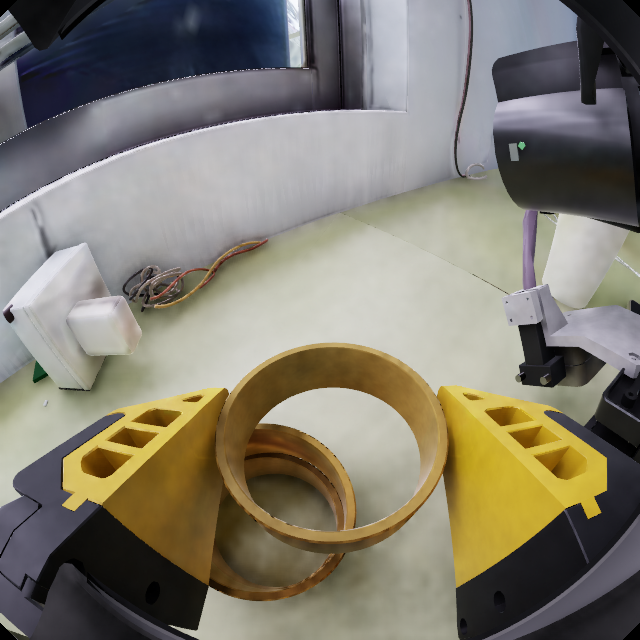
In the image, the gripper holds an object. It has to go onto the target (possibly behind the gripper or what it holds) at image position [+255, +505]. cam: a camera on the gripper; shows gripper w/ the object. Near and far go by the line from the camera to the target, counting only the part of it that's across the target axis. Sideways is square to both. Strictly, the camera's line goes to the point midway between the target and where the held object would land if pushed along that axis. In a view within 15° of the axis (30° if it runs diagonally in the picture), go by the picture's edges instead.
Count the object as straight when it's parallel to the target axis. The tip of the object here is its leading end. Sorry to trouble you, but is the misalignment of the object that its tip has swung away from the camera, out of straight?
No

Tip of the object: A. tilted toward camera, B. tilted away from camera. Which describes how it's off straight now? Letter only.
A

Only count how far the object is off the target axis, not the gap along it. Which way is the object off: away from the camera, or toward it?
away

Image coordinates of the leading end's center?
(332, 457)

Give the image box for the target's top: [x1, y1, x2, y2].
[165, 422, 357, 601]

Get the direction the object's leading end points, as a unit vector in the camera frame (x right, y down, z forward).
[0.04, 0.77, 0.64]

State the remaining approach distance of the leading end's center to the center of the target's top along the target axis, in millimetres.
4.5 mm

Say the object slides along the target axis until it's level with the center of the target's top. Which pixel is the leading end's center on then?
(332, 461)

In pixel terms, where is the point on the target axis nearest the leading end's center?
(252, 502)

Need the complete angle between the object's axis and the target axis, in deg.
3°
